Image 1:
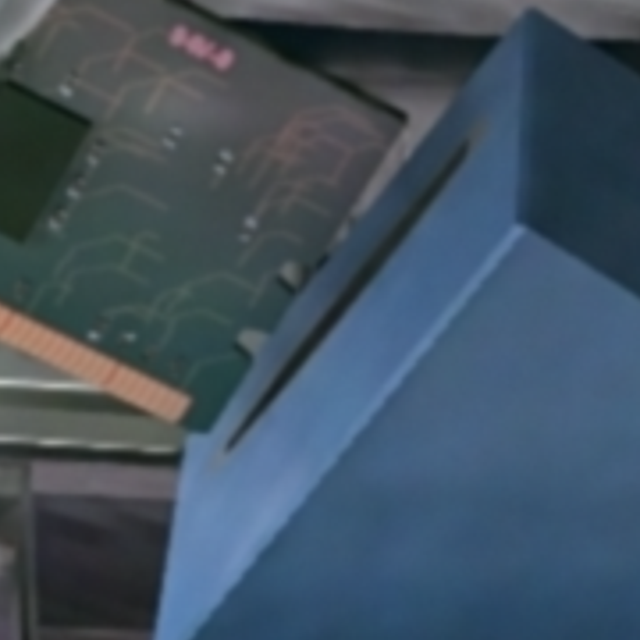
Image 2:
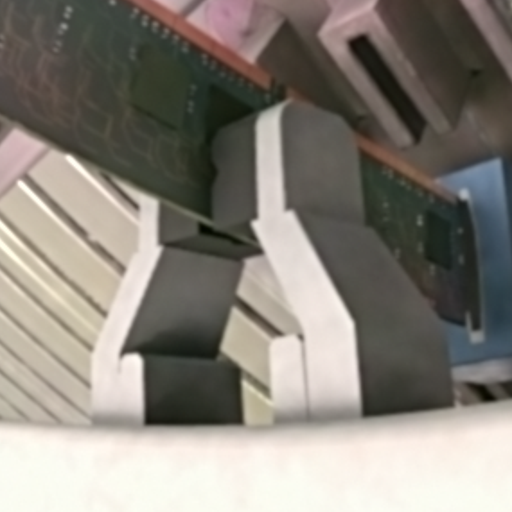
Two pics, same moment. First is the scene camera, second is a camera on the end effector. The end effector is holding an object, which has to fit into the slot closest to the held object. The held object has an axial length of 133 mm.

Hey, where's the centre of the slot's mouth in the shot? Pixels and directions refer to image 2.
(470, 263)
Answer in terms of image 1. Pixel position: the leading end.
(305, 280)
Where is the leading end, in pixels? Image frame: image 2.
(462, 261)
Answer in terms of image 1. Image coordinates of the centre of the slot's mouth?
(343, 303)
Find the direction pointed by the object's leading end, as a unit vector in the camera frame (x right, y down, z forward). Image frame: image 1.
[0.87, 0.41, 0.29]
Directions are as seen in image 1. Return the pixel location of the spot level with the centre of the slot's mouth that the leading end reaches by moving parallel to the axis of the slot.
(342, 303)
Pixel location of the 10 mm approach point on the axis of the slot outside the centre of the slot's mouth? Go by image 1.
(226, 232)
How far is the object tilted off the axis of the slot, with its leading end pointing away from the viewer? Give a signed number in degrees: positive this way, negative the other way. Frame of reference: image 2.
-3
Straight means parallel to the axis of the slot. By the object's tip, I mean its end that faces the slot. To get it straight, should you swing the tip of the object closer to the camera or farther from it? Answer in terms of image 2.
farther
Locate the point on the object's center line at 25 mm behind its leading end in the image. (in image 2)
(396, 228)
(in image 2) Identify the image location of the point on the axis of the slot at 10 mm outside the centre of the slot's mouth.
(446, 255)
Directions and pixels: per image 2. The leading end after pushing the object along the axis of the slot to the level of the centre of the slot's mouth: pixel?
(470, 263)
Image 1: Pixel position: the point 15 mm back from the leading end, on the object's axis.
(118, 187)
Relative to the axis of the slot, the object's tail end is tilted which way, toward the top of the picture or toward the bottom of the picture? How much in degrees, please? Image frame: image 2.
up, 4°
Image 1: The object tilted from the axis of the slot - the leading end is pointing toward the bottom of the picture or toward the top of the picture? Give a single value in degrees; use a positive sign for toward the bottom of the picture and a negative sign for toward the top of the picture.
-5
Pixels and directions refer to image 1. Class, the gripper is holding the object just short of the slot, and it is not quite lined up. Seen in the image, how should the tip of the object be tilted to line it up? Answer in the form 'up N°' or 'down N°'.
down 5°
